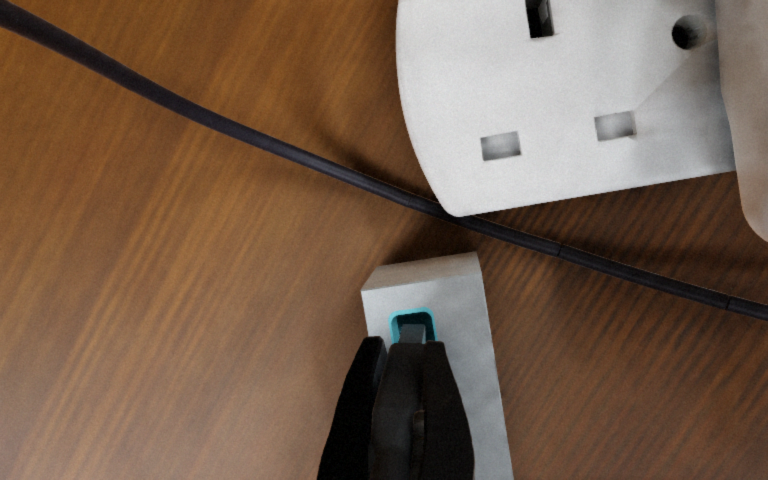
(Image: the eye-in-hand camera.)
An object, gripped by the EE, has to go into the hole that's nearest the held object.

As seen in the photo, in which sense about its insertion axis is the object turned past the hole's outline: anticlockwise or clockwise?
clockwise
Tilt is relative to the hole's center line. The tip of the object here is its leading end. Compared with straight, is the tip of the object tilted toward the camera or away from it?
The tip is tilted 10° toward the camera.
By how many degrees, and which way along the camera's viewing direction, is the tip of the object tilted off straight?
10° toward the camera
